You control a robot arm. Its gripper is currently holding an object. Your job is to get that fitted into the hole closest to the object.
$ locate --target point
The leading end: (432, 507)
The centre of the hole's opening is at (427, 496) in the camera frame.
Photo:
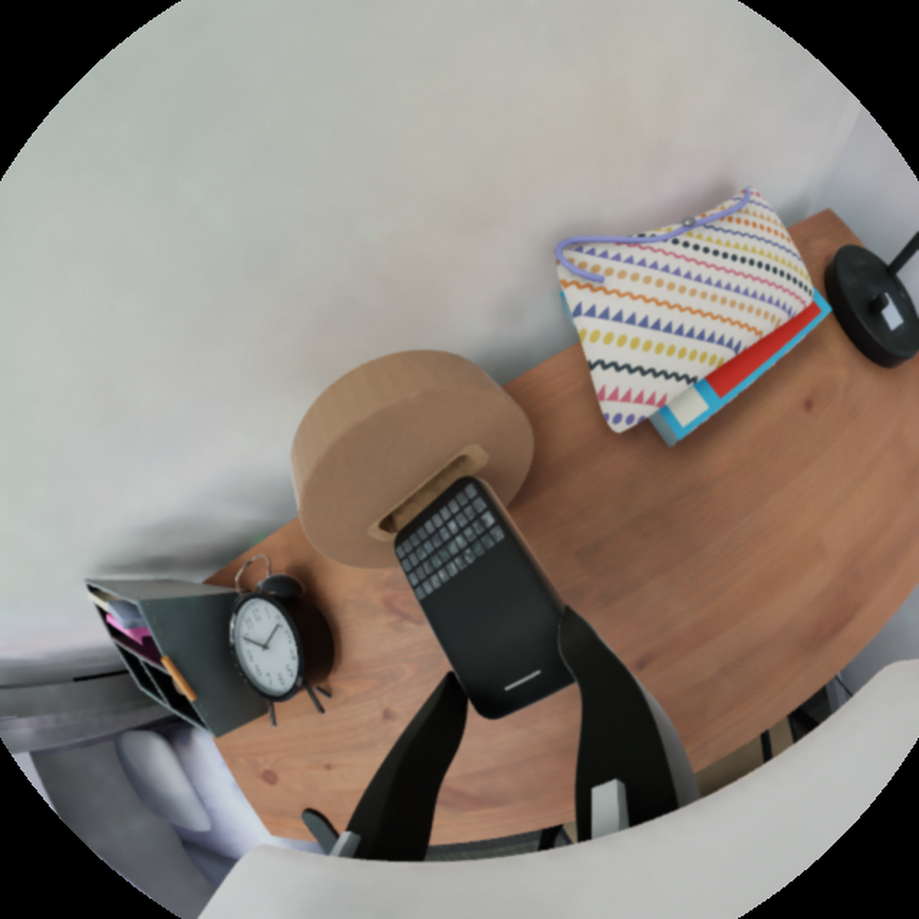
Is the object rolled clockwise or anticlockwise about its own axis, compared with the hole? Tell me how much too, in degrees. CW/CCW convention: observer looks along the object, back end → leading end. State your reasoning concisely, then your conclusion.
Across its leading end, its midline runs from (400, 536) to (469, 474)
Matched to the hole, that would run from (395, 535) to (473, 476)
So it's rolled about 10° anticlockwise
Answer: anticlockwise, 10°
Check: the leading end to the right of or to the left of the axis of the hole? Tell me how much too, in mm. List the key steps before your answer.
Leading end at (432, 507), hole at (427, 496)
Gap along the axis ≈ 8.9 mm
Pushed straight in, it lands at (425, 494)
Its miss has a component of 0.1 px to the left
Scale that way ≈ 2.01 px/mm
Offset = 0.1 / 2.01 = 0.0 mm
Answer: 0.0 mm
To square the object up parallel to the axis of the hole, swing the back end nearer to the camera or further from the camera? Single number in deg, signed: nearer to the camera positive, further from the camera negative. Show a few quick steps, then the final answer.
If it were straight, the object would be seen about 55° from end-on
It's seen about 64° from end-on
Its back end leans 64 - 55 = 9° further from the camera, so its leading end points nearer to the camera
Answer: 9
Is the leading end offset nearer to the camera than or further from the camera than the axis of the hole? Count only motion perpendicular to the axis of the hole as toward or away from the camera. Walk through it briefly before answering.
Leading end at (432, 507), hole at (427, 496)
Gap along the axis ≈ 8.9 mm
Pushed straight in, it lands at (425, 494)
Its miss has a component of 2.5 px nearer to the camera
Scale that way ≈ 1.2 px/mm
Offset = 2.5 / 1.2 = 2.1 mm
Answer: nearer
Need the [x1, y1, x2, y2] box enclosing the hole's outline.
[378, 455, 476, 533]
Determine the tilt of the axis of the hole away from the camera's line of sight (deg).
54°
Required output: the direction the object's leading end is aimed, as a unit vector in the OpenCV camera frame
[-0.46, -0.73, 0.51]
